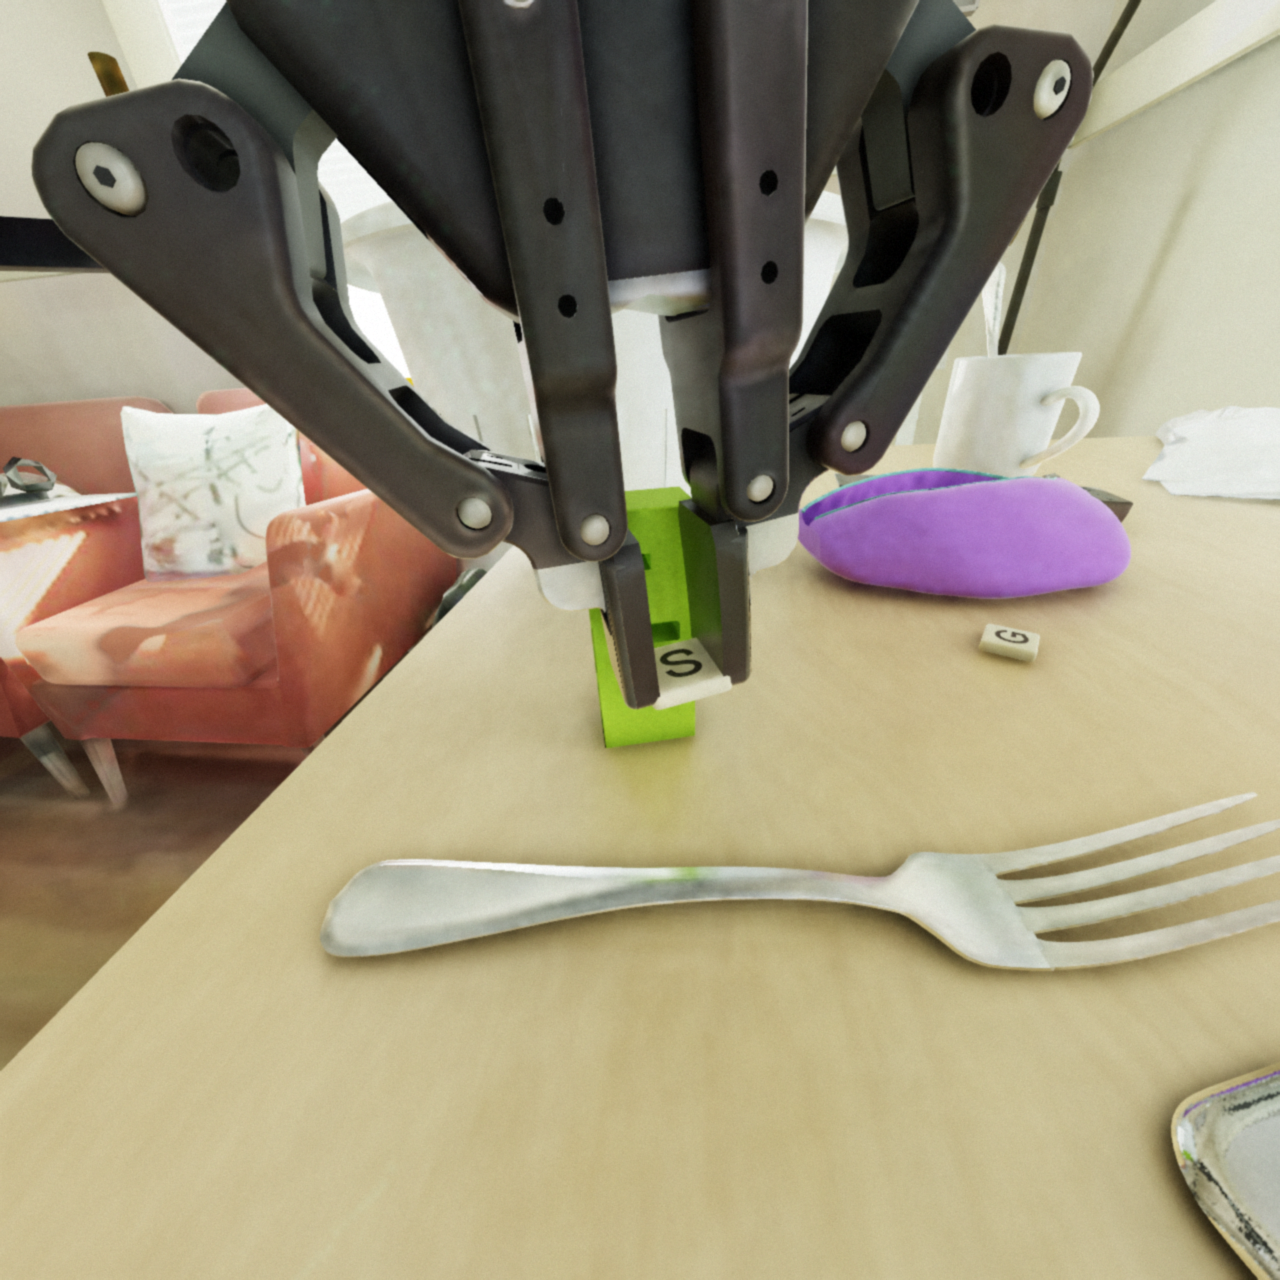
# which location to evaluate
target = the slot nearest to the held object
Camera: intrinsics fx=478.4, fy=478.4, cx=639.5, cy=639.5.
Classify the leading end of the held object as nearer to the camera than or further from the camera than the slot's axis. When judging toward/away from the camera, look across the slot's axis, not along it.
Nearer

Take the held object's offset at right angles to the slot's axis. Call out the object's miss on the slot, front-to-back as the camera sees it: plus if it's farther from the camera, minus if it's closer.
-5 mm

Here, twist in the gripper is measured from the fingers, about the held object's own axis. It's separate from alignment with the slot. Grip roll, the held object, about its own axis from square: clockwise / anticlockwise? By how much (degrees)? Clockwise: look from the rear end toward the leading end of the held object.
Anticlockwise, 0.9 deg

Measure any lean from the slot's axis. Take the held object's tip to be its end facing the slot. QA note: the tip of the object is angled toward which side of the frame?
Left

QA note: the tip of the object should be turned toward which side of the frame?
Right

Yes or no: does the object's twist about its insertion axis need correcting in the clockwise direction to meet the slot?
Yes

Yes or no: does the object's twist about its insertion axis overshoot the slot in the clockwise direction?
No

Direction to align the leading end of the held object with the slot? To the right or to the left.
Left

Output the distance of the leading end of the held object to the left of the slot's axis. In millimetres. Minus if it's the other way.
-5
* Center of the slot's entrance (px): (645, 634)
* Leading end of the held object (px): (669, 650)
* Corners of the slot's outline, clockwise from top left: (610, 628), (679, 620), (680, 639), (612, 647)
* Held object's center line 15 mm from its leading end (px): (688, 683)
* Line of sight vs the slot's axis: 30.4 deg
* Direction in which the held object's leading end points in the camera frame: [-0.23, -0.48, 0.84]
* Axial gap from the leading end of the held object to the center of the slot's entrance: 20 mm
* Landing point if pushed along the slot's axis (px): (655, 615)
